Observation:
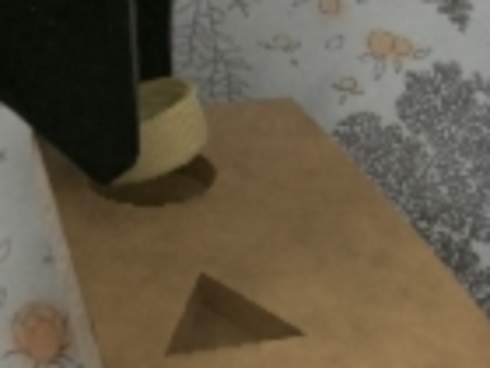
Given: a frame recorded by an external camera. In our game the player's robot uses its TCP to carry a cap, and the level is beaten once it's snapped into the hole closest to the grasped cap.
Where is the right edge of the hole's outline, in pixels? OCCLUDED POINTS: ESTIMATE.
(216, 172)

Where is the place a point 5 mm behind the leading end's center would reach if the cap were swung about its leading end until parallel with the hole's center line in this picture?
(150, 136)

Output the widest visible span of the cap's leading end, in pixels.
122 px

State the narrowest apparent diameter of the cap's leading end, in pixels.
45 px

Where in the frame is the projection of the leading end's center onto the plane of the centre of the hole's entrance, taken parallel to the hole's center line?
(151, 172)

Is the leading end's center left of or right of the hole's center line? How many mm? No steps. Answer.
Right, 0.3 mm

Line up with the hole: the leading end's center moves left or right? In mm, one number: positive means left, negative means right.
0.3

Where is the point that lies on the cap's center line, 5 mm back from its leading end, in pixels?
(143, 136)

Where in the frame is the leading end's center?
(150, 155)

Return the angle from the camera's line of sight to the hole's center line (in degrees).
62°

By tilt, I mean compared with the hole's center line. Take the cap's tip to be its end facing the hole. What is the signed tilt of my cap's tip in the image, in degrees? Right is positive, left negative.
17°

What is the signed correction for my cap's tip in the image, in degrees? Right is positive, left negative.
-17°

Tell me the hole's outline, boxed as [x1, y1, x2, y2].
[83, 143, 215, 205]

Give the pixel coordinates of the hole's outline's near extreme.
(150, 206)

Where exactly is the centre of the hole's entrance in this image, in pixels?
(149, 172)

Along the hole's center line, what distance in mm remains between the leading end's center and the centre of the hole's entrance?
4.5 mm

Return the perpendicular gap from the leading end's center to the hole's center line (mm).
0.4 mm
